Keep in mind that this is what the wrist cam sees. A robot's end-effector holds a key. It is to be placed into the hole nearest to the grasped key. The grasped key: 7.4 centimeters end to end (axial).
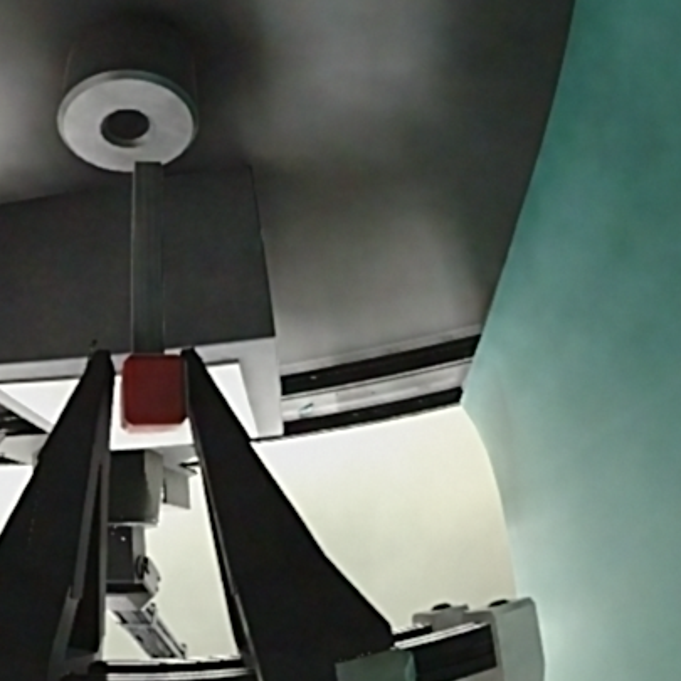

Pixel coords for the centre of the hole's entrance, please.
[128, 129]

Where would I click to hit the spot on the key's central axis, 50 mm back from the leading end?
[147, 337]

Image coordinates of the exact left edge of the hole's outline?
[101, 128]

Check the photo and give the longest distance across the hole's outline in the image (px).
53 px

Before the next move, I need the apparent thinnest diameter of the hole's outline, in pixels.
37 px

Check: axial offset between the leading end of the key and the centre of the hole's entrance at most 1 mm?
no

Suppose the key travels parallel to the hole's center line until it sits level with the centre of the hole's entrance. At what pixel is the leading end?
[147, 128]

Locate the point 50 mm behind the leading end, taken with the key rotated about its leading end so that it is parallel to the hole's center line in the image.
[149, 325]

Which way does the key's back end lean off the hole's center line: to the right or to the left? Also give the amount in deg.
0°

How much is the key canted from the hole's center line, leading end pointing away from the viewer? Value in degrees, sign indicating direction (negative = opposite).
-11

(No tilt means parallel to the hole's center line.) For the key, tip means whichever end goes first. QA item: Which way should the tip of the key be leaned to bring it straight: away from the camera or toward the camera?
The tip should be leaned 11° away from the camera.
